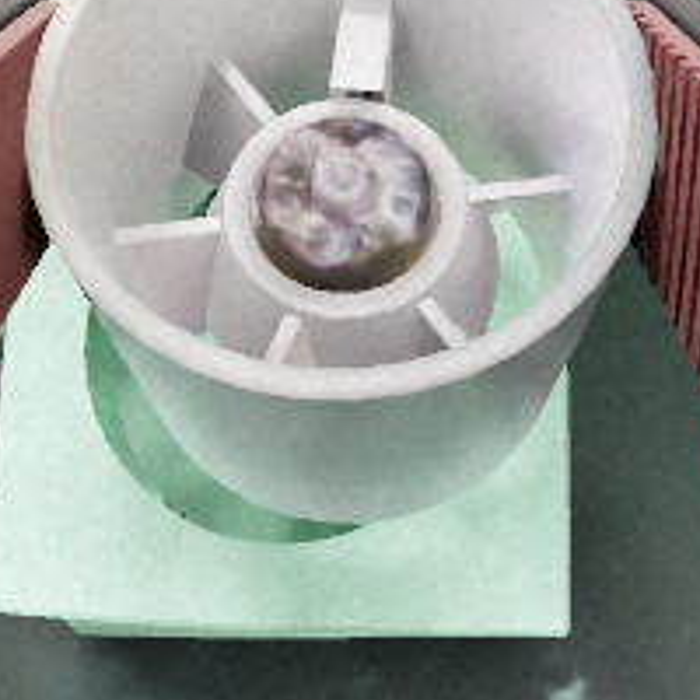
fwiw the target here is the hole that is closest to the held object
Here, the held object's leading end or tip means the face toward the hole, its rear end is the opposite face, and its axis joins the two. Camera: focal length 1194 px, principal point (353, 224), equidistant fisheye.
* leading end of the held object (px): (349, 311)
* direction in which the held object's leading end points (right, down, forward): [0.01, 0.42, 0.91]
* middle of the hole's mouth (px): (282, 341)

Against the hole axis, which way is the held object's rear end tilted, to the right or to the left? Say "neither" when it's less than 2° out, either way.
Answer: neither
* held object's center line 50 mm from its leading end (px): (340, 115)

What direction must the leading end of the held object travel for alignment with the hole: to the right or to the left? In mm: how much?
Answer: left, 10 mm

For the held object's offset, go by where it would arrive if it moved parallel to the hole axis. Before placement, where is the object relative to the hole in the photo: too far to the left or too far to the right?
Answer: It's too far to the right.
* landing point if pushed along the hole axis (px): (351, 337)

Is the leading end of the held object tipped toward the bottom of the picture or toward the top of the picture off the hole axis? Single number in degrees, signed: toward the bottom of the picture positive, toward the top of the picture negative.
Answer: 6

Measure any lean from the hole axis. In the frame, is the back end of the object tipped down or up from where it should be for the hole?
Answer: up
